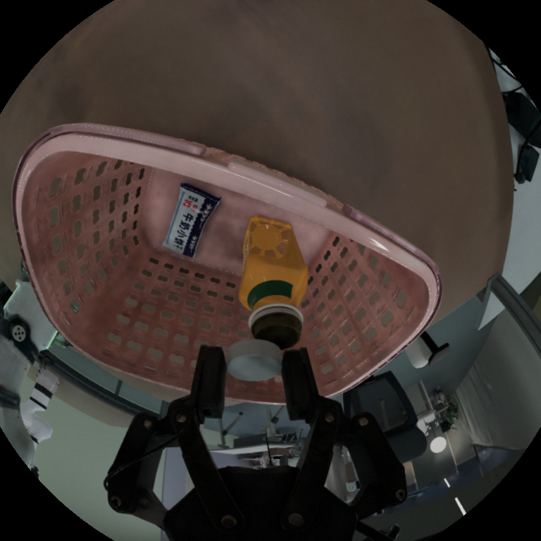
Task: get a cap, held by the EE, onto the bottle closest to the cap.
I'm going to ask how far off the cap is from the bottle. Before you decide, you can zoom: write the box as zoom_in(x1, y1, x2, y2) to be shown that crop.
zoom_in(170, 240, 340, 410)
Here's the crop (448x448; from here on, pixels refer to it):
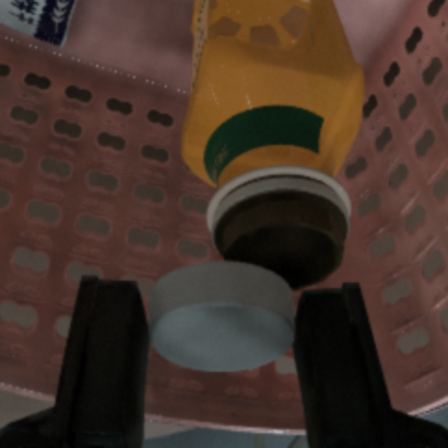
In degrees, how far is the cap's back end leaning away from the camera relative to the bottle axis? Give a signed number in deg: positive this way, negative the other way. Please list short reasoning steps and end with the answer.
If it were straight, the cap would be seen about 59° from end-on
It's seen about 58° from end-on
Its back end leans 59 - 58 = 1° towards the camera, so its leading end points away from the camera
So: -1
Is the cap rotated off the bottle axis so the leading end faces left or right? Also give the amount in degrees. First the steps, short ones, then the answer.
Leading end at [221, 302]
10 mm back along its center line: [221, 333]
If it were straight, that would be at [221, 334]
The difference has a component of 0.4 px right
At about 3.85 px/mm, that's 0.4 / 3.85 = 0.1 mm
Its back end leans asin(0.1 / 10) = 1° that way, so its leading end points left
So: left, 1 degree
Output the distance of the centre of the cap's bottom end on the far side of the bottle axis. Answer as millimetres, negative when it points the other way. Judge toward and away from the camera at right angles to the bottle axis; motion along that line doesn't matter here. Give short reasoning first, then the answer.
Leading end at [221, 302], bottle at [283, 260]
Gap along the axis ≈ 8.6 mm
Pushed straight on, it lands at [221, 276]
Its miss has a component of 12.5 px away from the camera
Scale that way ≈ 2.02 px/mm
Offset = 12.5 / 2.02 = 6.2 mm
So: 6.2
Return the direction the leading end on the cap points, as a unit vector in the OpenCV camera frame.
[-0.07, -0.58, 0.81]
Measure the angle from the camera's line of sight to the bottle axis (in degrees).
55 degrees
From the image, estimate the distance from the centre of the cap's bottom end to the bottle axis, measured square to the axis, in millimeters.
18.5 mm
